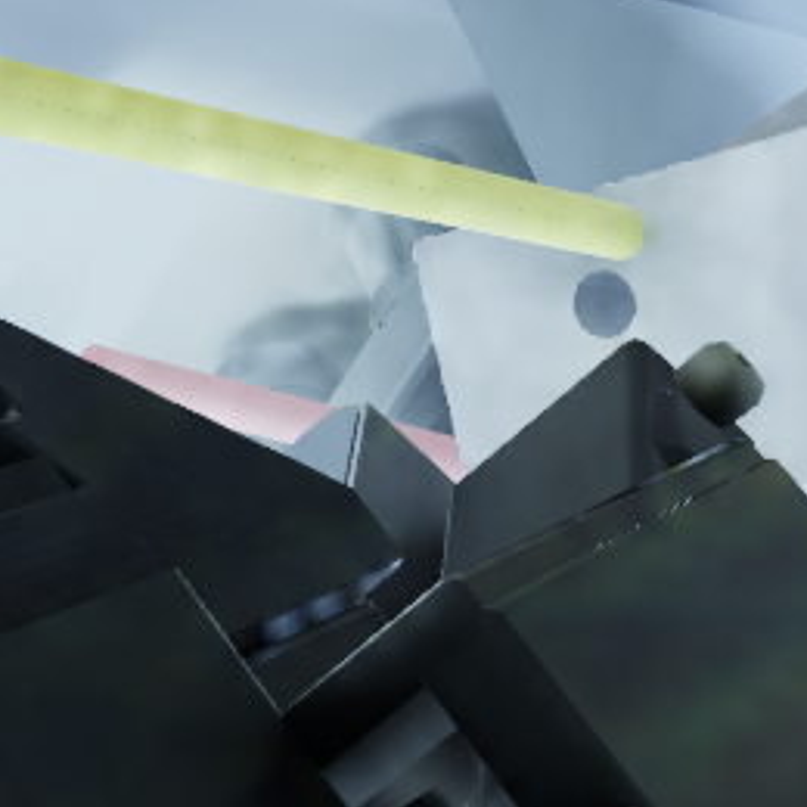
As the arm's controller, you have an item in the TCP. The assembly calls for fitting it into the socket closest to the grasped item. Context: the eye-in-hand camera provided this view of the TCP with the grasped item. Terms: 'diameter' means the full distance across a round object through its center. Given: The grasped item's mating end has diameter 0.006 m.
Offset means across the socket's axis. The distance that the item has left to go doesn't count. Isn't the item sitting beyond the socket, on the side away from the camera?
No
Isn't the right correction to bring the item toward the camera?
No
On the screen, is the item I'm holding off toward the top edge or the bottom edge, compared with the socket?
top
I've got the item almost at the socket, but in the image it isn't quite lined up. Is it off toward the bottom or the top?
top
